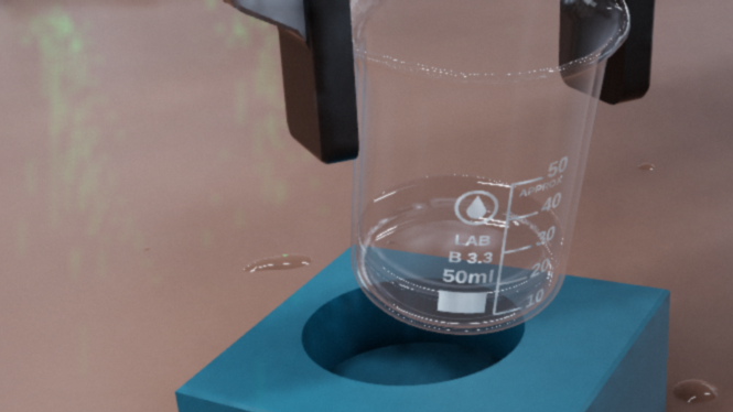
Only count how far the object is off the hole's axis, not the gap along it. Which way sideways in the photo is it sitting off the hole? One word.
right
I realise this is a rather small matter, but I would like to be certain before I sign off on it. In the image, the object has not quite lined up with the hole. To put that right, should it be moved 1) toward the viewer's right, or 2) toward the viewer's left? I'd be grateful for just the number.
2
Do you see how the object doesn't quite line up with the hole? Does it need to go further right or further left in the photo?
It needs to go further left.
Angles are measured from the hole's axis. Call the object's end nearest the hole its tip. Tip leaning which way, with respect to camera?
Away from the camera.
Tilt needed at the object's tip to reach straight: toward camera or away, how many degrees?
Toward, 13°
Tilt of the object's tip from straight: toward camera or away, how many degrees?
Away, 13°
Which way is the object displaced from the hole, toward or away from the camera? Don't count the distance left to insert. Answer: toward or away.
away
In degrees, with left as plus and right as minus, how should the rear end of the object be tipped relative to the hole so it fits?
+7°
